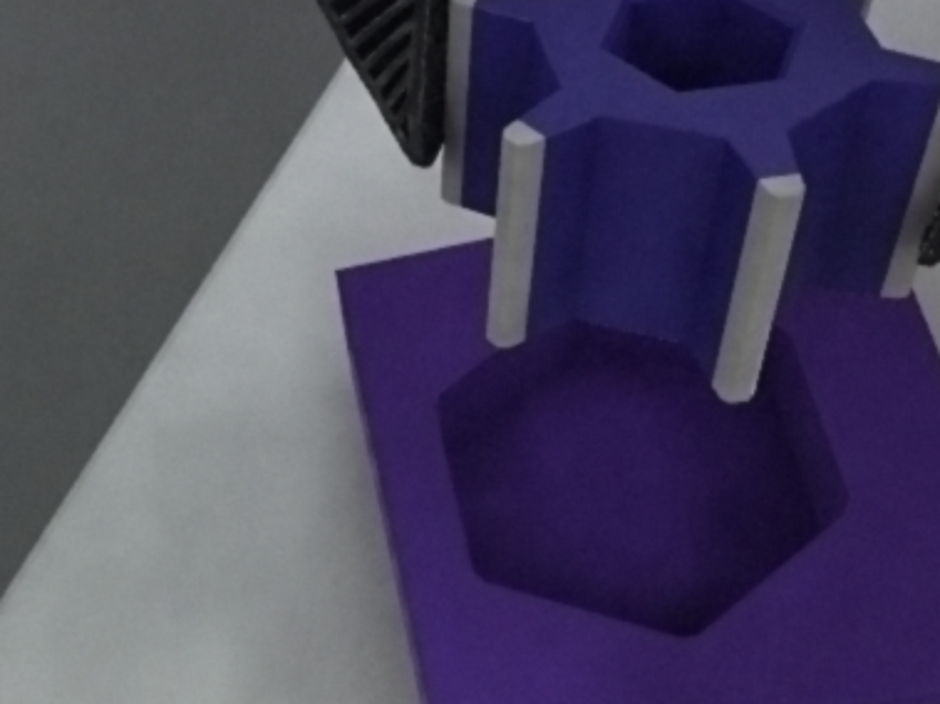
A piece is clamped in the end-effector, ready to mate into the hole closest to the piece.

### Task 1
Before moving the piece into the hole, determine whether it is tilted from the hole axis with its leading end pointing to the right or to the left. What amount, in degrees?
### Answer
Left, 2°
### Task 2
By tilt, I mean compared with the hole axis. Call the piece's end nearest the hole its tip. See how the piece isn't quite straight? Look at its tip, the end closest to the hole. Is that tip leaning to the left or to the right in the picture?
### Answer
Left
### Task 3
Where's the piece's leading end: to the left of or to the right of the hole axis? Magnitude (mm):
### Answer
Right, 1 mm
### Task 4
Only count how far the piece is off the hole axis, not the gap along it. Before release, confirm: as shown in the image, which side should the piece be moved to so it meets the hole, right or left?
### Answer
Left
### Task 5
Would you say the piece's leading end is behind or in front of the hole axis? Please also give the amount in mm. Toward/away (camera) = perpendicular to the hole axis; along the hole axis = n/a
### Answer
Behind, 6 mm
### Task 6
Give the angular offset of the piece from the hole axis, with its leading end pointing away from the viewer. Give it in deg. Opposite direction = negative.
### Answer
-14
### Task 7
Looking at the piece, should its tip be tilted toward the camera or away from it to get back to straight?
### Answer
away
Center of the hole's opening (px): [634, 451]
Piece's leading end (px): [665, 240]
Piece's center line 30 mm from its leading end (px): [695, 75]
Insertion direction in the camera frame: [0.18, 0.46, 0.87]
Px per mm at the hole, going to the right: 5.7
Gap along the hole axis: 57 mm
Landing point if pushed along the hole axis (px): [641, 425]
